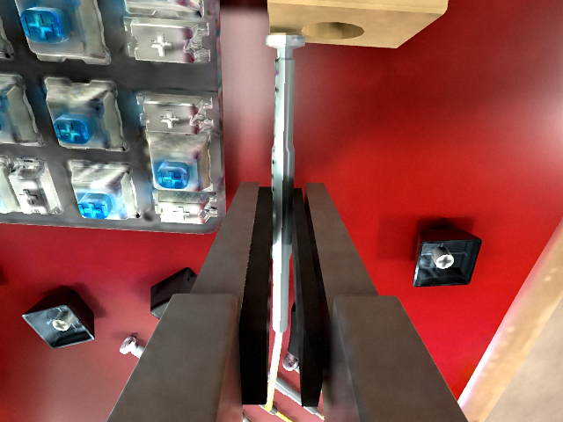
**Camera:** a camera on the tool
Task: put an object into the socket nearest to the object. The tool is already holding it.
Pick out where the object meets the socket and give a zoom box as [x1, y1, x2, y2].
[170, 0, 400, 230]
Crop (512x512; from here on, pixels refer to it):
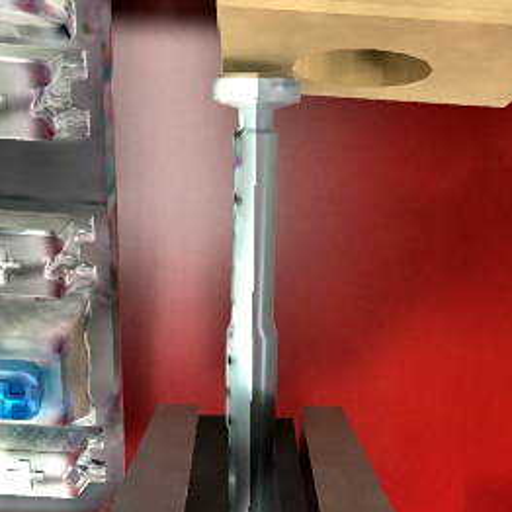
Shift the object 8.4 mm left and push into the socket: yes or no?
No. That move goes the wrong way. Swing the object's tail end 12° closer to the camera, pivoting on its leading end. Move the object 8.4 mm right. Then guide it straight in.
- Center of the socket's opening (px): (361, 69)
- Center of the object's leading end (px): (256, 73)
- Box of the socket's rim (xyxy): [293, 49, 432, 87]
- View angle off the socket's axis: 75°
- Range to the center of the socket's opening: 7.4 cm
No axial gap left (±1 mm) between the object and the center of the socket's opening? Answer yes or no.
Yes
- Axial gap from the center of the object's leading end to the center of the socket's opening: 0.7 mm
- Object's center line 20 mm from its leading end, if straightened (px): (243, 325)
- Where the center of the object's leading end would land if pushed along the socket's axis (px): (257, 64)
